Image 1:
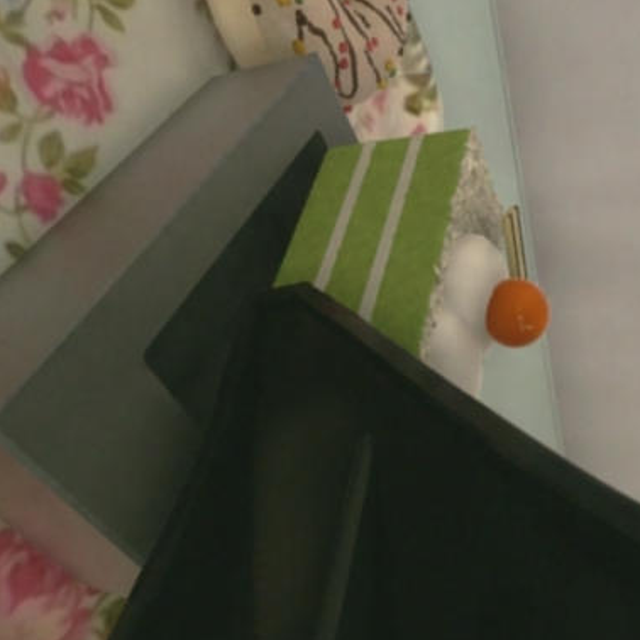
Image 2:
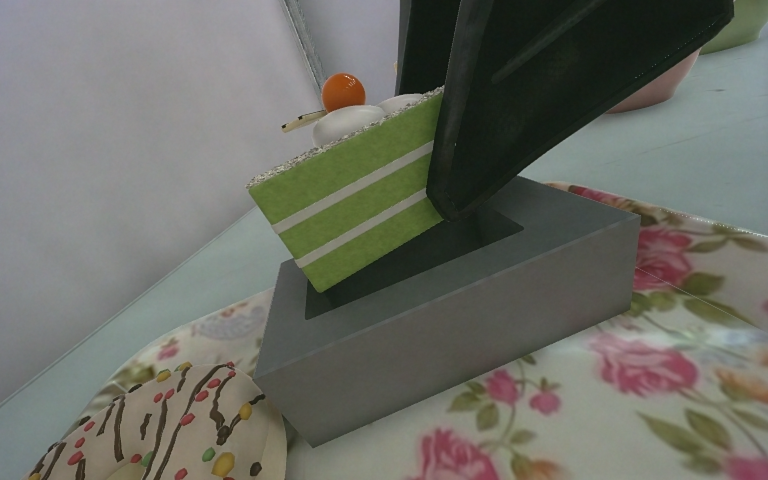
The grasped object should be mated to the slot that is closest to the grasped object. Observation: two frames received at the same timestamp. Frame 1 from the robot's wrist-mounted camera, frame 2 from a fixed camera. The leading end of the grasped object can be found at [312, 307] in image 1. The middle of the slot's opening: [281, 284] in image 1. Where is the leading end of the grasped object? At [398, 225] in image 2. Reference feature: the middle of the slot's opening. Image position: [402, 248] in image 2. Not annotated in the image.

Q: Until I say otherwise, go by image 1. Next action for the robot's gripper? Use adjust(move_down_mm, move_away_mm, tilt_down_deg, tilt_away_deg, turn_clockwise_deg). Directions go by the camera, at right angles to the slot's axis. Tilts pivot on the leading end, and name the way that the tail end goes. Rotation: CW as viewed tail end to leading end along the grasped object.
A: adjust(-4.9, -2.1, 0, -6, 10)
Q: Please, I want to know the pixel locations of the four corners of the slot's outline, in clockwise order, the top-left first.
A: [318, 127], [372, 236], [237, 473], [139, 358]
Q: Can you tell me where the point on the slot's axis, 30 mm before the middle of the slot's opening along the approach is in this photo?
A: [413, 280]
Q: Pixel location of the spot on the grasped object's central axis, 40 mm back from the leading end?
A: [511, 305]
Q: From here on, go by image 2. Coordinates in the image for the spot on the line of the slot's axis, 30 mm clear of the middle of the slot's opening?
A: [371, 159]
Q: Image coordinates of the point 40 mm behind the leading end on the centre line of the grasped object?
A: [342, 100]
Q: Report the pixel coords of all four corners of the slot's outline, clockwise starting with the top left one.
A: [308, 264], [472, 197], [527, 228], [304, 321]
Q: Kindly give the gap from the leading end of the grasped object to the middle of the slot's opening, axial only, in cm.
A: 0.60 cm
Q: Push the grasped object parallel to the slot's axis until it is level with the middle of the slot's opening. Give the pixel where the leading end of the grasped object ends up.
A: [403, 240]
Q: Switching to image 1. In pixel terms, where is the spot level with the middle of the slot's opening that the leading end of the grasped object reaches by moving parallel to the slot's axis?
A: [288, 308]
